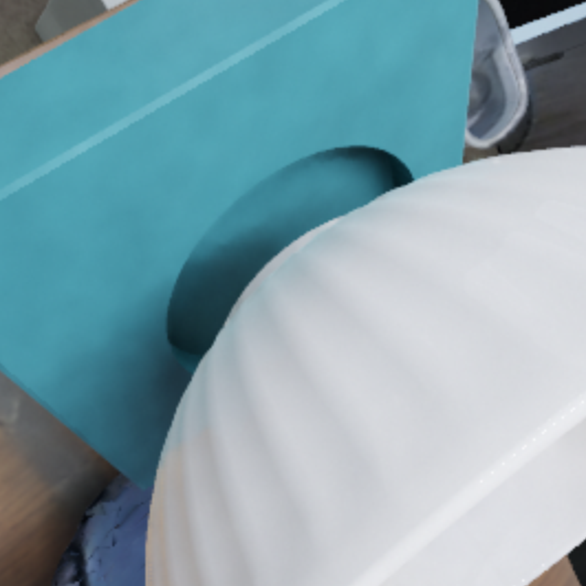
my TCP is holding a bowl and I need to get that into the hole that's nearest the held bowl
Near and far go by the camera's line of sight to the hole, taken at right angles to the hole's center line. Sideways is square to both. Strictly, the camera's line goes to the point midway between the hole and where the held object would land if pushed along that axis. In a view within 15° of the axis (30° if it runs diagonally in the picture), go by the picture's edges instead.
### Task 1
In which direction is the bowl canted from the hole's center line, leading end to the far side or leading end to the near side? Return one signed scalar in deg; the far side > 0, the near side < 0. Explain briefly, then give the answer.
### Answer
Leading end at (321, 312)
50 mm back along its center line: (473, 480)
If it were straight, that would be at (469, 484)
The difference has a component of 0.6 px to the near side
At about 1.05 px/mm, that's 0.6 / 1.05 = 0.6 mm
Its back end leans asin(0.6 / 50) = 1° that way, so its leading end points to the far side
Final answer: 1
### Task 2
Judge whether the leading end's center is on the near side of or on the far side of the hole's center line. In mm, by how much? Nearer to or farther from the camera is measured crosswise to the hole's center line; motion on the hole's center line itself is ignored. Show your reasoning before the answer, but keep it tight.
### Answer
Leading end at (321, 312), hole at (299, 279)
Gap along the axis ≈ 20.4 mm
Pushed straight in, it lands at (275, 260)
Its miss has a component of 30.1 px to the near side
Scale that way ≈ 2.19 px/mm
Offset = 30.1 / 2.19 = 13.7 mm
Final answer: Near side, 13.7 mm
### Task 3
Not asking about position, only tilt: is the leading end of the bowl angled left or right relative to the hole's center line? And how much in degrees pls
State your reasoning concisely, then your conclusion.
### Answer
Leading end at (321, 312)
50 mm back along its center line: (473, 480)
If it were straight, that would be at (469, 484)
The difference has a component of 5.4 px right
At about 5.3 px/mm, that's 5.4 / 5.3 = 1.0 mm
Its back end leans asin(1.0 / 50) = 1° that way, so its leading end points left
Final answer: Left, 1 degree
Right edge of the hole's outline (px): (414, 179)
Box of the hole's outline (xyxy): [166, 145, 418, 381]
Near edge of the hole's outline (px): (233, 202)
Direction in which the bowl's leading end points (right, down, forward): [-0.50, -0.66, 0.56]
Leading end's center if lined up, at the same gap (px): (343, 329)
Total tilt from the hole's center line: 1 degree
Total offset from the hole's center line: 13.8 mm
